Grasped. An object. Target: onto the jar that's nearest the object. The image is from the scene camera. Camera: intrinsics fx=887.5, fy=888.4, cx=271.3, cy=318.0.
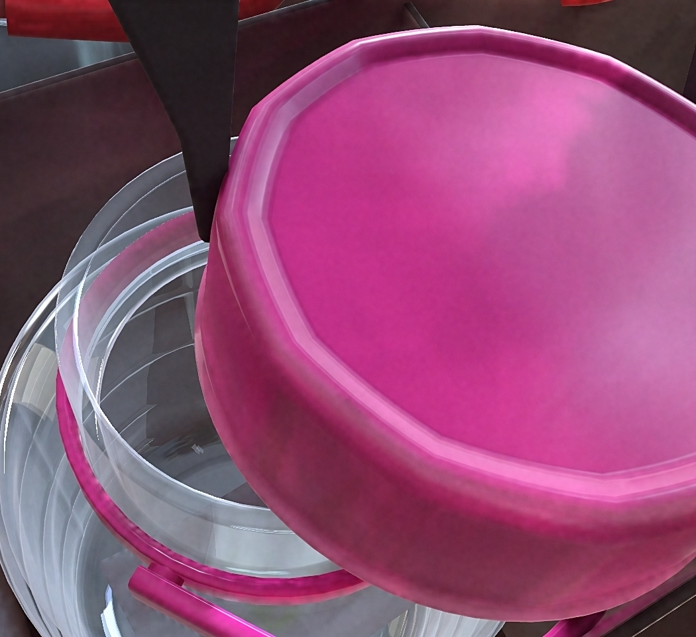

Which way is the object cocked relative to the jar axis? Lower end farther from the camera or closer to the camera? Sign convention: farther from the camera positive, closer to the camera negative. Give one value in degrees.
-6
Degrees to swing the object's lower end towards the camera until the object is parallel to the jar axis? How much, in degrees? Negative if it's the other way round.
-6
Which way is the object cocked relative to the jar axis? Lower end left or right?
left
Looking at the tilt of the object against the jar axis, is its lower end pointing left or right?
left
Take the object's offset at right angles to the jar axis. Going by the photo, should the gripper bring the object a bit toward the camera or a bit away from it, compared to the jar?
A bit away from the camera, 2 mm.
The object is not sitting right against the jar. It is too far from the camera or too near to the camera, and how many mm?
Too near to the camera, by 2 mm.
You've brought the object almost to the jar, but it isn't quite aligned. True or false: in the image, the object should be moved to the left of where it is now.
True
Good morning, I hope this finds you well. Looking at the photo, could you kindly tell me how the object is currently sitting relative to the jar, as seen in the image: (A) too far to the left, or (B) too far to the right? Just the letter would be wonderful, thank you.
B
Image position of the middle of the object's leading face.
(469, 343)
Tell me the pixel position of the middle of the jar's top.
(284, 306)
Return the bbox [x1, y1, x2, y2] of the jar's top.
[56, 133, 509, 529]
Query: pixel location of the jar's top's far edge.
(344, 140)
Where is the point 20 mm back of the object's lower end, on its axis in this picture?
(502, 283)
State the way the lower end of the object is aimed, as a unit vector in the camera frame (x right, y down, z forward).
[-0.12, 0.56, 0.82]
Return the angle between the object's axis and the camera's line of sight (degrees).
38
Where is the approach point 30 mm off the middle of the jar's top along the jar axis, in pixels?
(294, 226)
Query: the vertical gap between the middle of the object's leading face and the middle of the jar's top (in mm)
11
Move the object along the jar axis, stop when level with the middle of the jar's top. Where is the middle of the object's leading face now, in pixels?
(456, 368)
